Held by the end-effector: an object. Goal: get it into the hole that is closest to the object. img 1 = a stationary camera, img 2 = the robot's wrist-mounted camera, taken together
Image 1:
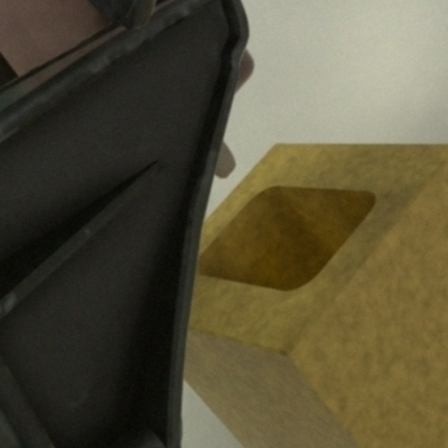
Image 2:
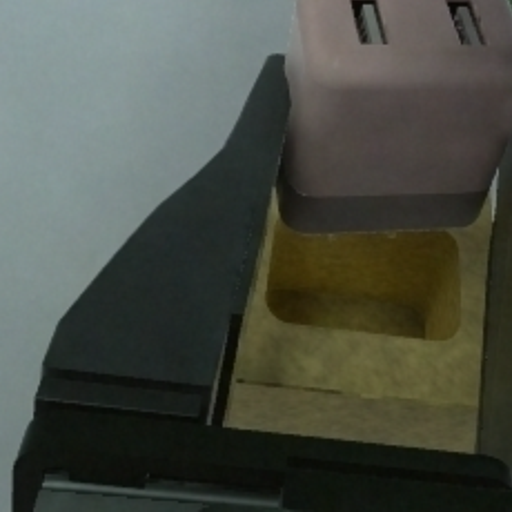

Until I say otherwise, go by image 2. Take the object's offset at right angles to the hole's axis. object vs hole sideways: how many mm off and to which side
4 mm, left

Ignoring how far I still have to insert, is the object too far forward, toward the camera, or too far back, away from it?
It's too far forward.

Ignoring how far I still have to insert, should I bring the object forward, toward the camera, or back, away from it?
I should bring it back.

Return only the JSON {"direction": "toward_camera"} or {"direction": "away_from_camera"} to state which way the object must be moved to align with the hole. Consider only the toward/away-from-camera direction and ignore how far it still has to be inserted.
{"direction": "away_from_camera"}

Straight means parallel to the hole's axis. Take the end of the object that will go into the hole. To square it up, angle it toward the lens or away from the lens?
Away from the lens

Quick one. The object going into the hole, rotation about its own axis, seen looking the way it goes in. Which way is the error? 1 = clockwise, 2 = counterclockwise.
2

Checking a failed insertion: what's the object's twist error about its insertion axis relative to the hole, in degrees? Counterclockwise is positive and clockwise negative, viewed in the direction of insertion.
11°

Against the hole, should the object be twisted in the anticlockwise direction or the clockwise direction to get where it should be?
clockwise
